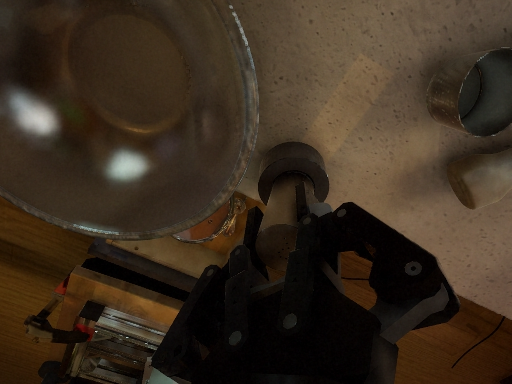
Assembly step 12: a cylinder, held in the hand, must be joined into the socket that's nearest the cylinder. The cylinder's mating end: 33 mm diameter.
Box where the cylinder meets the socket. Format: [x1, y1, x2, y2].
[180, 110, 380, 310]
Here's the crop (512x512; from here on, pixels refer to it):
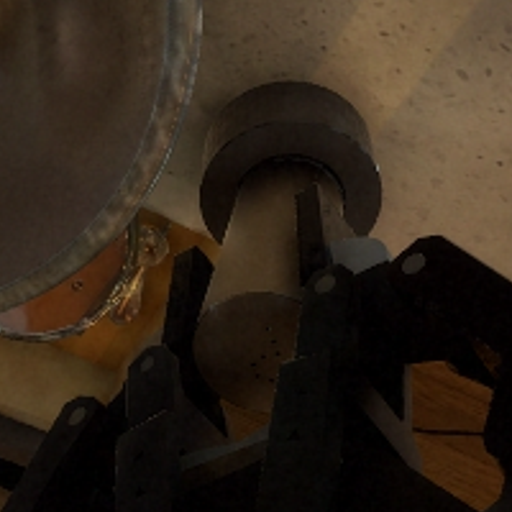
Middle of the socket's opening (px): (290, 201)

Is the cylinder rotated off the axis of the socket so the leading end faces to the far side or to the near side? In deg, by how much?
Far side, 9°

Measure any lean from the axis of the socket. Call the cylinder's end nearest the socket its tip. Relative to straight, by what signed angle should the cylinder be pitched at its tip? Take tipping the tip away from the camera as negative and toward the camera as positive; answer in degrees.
+9°
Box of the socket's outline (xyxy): [234, 154, 346, 246]
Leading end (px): (289, 205)
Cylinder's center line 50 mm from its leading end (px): (277, 287)
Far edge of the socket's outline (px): (292, 246)

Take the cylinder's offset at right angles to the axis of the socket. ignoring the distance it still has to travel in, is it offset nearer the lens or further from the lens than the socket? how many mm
nearer the lens, 1.6 mm

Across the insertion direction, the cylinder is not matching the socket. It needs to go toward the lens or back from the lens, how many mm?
Back from the lens, 1.6 mm.
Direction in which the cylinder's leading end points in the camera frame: [0.17, -0.41, 0.89]

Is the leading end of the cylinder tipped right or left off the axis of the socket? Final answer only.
Right

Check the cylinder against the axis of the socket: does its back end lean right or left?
Left
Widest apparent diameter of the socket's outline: 112 px
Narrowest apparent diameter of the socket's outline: 92 px
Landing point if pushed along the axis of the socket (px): (289, 197)
